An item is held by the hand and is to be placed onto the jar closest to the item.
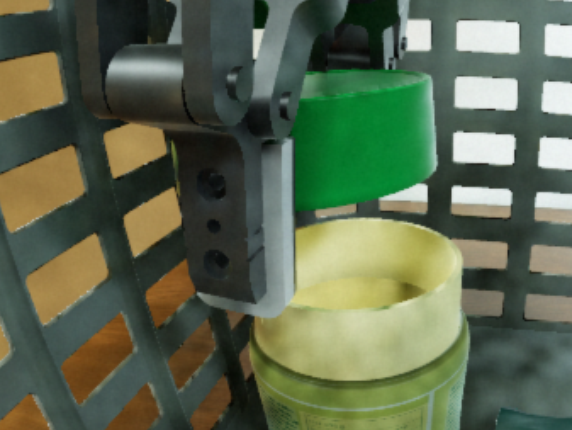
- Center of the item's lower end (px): [306, 168]
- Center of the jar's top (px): [354, 257]
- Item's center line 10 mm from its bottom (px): [302, 130]
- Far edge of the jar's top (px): [348, 218]
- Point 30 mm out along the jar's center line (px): [349, 154]
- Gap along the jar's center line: 27.4 mm
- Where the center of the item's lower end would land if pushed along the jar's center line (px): [313, 262]
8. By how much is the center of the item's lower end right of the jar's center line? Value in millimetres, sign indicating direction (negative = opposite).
-11.8
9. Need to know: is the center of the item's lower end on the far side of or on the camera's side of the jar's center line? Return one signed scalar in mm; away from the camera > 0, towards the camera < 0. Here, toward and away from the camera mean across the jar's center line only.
-1.4
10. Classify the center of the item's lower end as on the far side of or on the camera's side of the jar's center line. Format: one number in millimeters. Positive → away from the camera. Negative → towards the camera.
-1.4
